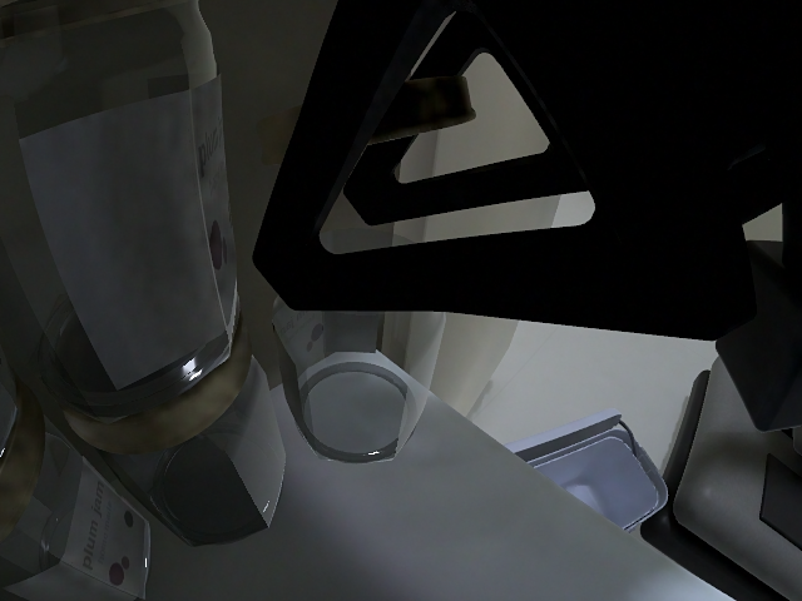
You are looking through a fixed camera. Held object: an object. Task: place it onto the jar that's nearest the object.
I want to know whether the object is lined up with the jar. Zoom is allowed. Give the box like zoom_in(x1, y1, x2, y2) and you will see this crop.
zoom_in(170, 60, 580, 470)
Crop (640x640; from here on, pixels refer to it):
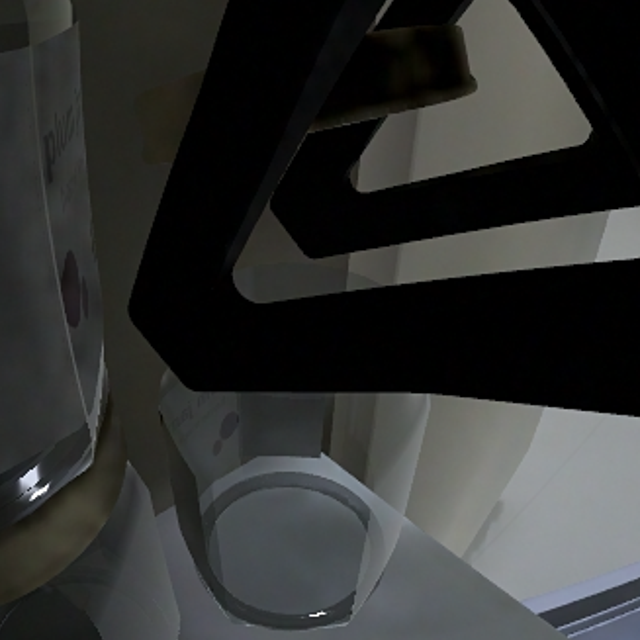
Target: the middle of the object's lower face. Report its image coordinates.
(308, 118)
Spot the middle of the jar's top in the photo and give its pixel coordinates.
(298, 319)
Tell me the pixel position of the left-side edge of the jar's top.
(177, 313)
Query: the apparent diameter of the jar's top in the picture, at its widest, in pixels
244
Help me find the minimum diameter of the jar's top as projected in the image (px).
135
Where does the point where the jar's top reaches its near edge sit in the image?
(295, 399)
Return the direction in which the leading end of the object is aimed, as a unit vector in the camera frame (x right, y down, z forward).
[0.19, 0.86, 0.48]
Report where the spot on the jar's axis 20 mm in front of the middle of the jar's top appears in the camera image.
(305, 208)
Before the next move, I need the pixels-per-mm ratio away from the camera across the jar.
3.2
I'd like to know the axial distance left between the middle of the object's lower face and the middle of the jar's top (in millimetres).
34.0
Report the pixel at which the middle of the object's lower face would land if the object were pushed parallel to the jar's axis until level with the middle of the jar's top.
(296, 318)
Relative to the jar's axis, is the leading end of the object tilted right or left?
Right
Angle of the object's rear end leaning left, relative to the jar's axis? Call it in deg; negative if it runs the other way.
16
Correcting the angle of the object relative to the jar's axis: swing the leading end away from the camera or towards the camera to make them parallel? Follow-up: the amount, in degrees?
10 degrees away
